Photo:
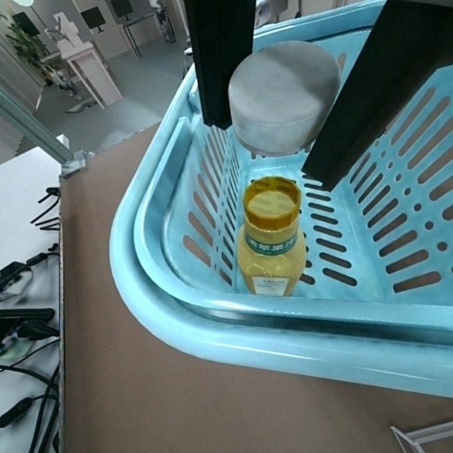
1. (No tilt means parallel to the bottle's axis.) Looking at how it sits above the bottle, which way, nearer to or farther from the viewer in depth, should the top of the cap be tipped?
Away from the viewer
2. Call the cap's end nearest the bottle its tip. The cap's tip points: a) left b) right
a
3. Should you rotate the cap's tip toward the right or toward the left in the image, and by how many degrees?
Toward the right, 4°
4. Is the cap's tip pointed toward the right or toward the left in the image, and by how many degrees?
Toward the left, 4°
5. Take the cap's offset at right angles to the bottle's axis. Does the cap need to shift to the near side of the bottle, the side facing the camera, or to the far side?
near
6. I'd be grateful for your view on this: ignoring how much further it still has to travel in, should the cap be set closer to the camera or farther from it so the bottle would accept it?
closer
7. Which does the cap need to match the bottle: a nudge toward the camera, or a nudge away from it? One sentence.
It needs a nudge toward the camera.
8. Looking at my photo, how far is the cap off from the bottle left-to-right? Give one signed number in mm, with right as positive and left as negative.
+1.2 mm
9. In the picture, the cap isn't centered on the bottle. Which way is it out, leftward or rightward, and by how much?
Rightward, 1.2 mm
